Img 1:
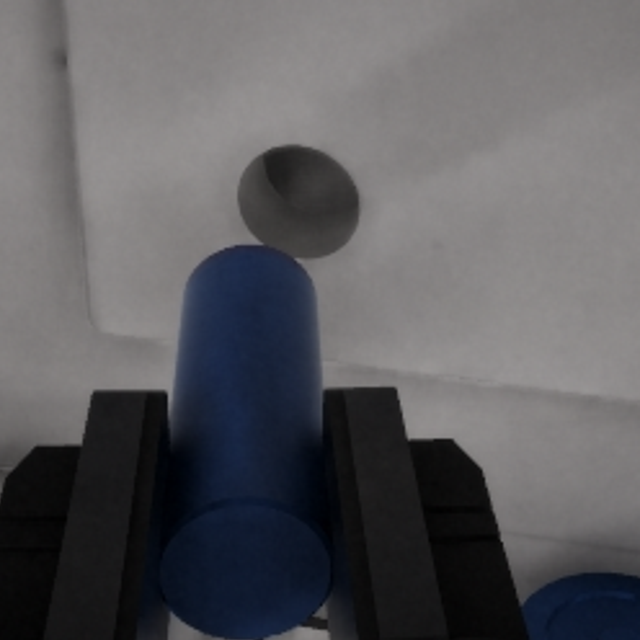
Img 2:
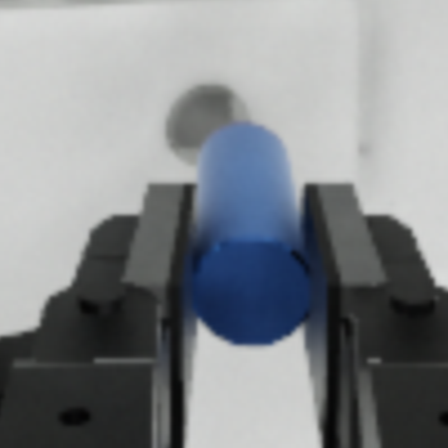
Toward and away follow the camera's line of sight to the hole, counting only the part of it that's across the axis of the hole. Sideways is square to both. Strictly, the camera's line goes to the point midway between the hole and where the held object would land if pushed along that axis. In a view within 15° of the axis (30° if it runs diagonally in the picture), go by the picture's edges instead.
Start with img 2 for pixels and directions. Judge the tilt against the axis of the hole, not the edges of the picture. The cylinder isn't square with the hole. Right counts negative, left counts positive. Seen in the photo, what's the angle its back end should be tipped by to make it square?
-15°

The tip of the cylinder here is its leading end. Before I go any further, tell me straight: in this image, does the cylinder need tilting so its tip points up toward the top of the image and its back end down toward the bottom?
No

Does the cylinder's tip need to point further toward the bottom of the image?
Yes

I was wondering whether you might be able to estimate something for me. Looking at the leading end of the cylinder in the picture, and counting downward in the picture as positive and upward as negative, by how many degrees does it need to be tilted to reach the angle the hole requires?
+2°
